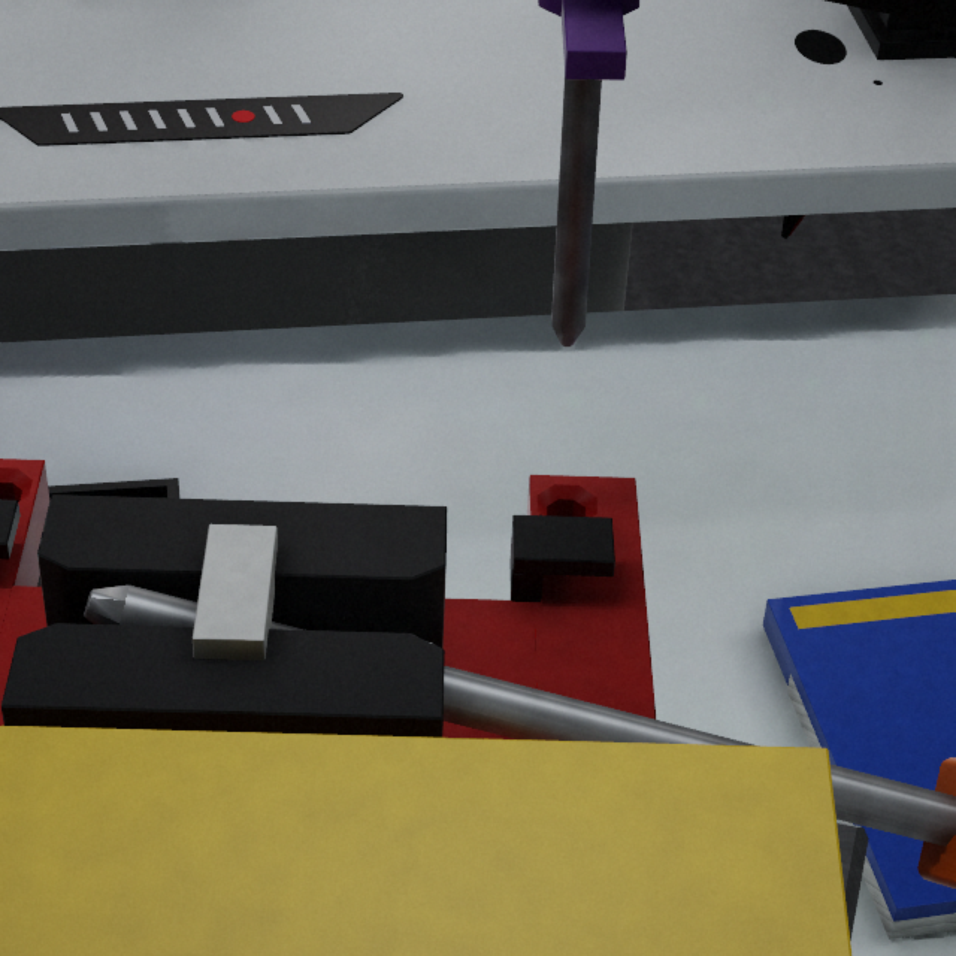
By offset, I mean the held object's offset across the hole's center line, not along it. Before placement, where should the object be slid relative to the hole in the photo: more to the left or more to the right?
It should be slid more to the right.
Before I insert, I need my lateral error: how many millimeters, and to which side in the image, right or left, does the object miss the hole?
3 mm, left
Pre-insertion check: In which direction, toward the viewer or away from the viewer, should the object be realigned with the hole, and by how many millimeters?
Toward the viewer, 5 mm
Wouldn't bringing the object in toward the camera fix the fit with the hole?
Yes
